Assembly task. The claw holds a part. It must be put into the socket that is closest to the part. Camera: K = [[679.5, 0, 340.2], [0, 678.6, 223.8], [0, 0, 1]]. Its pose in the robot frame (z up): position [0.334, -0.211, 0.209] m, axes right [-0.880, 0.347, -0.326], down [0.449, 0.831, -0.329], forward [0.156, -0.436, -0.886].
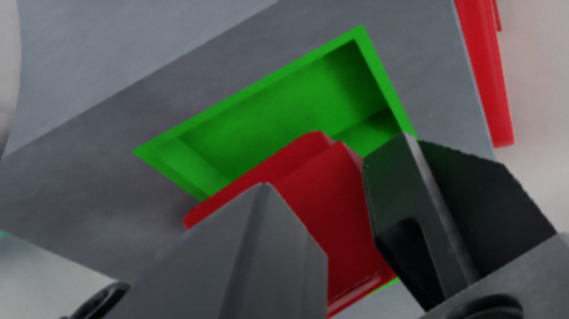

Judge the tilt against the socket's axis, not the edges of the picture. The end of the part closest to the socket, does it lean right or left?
It leans left.
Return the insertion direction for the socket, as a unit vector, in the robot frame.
[0.00, -1.00, 0.00]
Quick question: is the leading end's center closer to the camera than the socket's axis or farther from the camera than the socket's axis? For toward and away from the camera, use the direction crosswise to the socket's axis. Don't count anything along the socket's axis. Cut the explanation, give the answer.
Closer
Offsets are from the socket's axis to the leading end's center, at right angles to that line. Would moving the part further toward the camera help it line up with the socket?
No
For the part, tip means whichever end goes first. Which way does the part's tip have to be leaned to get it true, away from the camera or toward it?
Away
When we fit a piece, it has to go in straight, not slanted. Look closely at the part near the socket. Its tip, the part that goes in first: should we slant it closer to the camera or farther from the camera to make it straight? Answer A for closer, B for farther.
B
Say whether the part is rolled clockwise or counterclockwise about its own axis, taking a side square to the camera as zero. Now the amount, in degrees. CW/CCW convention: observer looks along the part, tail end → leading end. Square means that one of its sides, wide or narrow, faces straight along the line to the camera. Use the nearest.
13° counterclockwise
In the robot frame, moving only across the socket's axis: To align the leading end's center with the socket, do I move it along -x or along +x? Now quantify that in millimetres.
5.2 mm -x
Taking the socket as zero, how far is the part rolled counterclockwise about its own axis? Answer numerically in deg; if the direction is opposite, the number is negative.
3
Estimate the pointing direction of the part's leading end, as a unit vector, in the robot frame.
[0.09, -0.95, 0.28]
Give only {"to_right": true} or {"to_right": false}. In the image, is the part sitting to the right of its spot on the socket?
{"to_right": false}
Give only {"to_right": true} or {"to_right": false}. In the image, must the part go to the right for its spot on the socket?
{"to_right": true}
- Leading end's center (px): (272, 184)
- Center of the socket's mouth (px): (293, 147)
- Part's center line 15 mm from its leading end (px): (316, 259)
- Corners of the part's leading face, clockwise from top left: (173, 220), (315, 125), (353, 154), (238, 229)
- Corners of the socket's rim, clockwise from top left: (149, 150), (354, 38), (409, 144), (250, 226)
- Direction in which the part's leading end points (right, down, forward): [-0.51, -0.84, 0.18]
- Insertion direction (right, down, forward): [-0.35, -0.83, 0.44]
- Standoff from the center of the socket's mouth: 6.7 mm
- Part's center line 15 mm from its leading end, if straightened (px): (300, 259)
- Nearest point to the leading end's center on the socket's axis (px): (306, 177)
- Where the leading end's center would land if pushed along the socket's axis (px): (260, 153)
